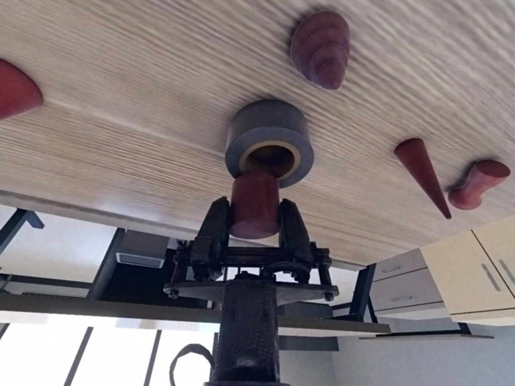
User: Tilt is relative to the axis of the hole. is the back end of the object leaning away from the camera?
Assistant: yes
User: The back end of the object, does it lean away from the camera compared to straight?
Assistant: Yes
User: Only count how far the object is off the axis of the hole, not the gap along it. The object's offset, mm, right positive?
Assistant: -11 mm
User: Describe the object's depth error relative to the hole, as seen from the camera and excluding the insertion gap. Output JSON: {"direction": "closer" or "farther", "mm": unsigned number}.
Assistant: {"direction": "farther", "mm": 18}
